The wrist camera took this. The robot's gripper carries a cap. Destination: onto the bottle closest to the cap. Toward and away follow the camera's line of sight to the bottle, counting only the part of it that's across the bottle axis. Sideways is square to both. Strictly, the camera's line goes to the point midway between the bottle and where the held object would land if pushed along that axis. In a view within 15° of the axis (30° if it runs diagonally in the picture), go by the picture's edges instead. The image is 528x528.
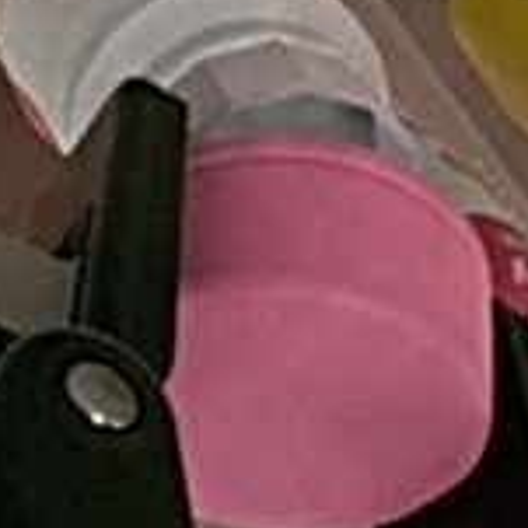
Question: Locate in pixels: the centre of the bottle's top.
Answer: (289, 221)

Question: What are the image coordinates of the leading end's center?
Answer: (292, 279)

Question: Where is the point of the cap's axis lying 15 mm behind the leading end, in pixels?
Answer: (278, 396)

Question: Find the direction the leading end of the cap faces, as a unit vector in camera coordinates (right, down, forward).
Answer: [0.11, -0.60, 0.79]

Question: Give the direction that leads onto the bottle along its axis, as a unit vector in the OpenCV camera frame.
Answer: [-0.28, -0.38, 0.88]

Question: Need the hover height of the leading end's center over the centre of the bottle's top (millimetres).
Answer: 11.4 mm

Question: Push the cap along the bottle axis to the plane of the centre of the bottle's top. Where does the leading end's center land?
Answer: (261, 224)

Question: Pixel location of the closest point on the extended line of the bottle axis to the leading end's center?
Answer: (322, 276)

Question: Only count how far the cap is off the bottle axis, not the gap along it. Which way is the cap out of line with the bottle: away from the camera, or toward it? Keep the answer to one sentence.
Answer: It is out of line toward the camera.

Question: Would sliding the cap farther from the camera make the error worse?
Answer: No

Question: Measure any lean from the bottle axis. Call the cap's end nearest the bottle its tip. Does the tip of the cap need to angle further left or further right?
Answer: Further left

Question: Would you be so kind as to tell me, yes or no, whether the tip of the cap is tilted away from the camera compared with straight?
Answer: No

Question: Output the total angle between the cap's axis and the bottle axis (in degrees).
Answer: 25.9°

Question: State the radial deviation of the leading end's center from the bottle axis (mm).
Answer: 3.2 mm
